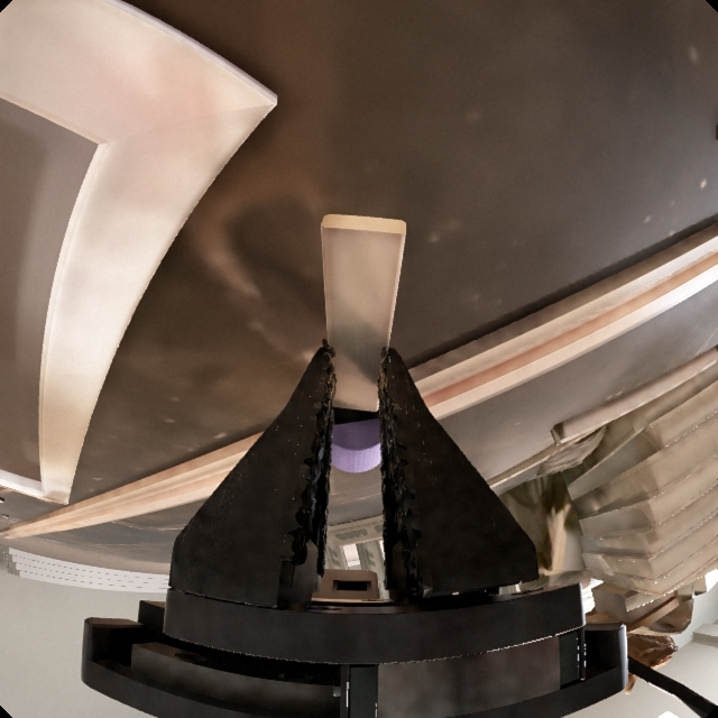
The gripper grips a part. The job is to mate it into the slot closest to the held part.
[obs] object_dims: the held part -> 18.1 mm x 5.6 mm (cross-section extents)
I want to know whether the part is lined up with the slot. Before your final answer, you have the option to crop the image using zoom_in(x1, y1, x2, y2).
zoom_in(270, 270, 470, 470)
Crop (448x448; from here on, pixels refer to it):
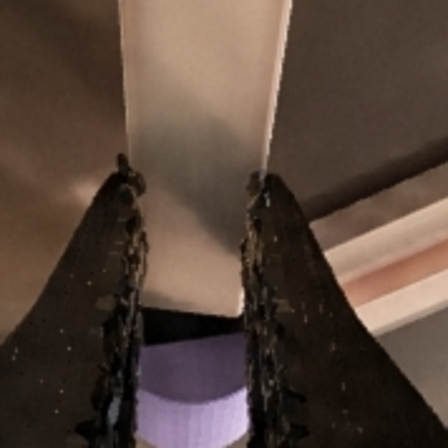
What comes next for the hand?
Roll the part 16.7° anticlockwise, as seen from its tail end. Then guide it straight in.
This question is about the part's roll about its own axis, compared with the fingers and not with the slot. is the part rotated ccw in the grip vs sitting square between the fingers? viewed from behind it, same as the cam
no
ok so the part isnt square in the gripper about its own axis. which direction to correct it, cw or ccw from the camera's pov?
ccw
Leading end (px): (191, 297)
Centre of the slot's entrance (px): (192, 319)
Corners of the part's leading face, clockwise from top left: (143, 278), (243, 289), (241, 317), (138, 305)
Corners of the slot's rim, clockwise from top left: (135, 308), (242, 292), (250, 329), (141, 346)
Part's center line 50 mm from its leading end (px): (200, 106)
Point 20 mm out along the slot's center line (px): (195, 264)
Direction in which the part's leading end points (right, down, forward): [-0.03, 0.58, 0.82]
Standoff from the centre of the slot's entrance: 8 mm
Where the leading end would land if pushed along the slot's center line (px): (190, 317)
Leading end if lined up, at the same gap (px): (193, 299)
